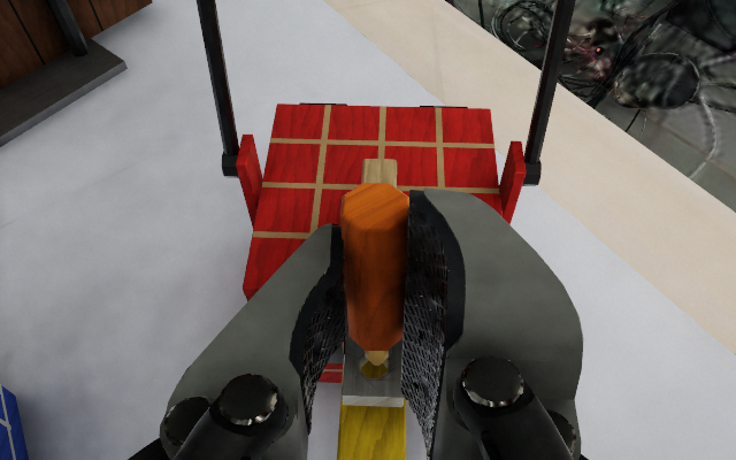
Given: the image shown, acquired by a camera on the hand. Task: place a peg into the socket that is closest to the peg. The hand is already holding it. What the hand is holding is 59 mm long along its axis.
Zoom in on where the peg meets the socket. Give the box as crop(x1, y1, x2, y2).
crop(320, 300, 440, 420)
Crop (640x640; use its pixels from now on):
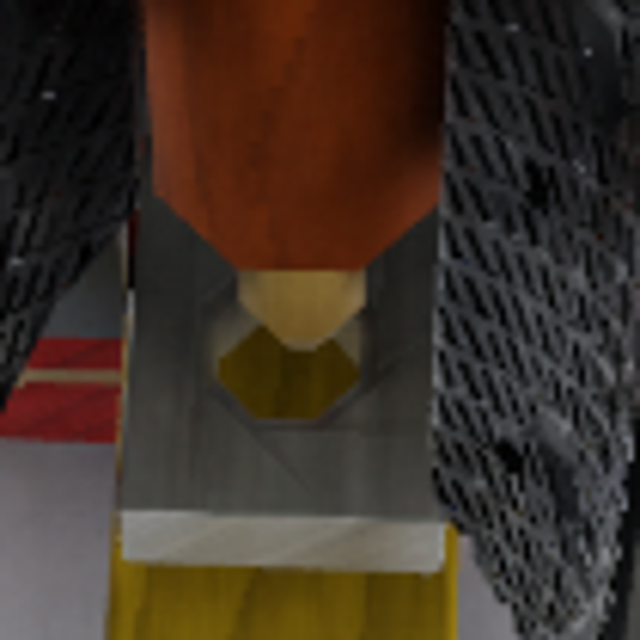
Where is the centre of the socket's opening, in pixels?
(287, 341)
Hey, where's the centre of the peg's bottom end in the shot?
(302, 321)
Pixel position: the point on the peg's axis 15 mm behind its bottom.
(301, 156)
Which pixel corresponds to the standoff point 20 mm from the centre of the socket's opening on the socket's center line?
(287, 159)
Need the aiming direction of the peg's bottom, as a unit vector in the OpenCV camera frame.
[0.02, 0.66, 0.75]
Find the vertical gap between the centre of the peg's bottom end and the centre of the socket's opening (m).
0.0024
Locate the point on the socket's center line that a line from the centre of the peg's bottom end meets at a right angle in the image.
(287, 322)
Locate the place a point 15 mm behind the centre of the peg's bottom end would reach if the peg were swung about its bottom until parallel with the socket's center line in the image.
(303, 185)
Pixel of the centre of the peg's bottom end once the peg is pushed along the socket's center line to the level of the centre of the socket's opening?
(302, 341)
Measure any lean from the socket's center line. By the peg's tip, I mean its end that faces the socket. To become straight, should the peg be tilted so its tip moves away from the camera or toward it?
It should be tilted so its tip moves away from the camera.
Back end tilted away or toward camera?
away
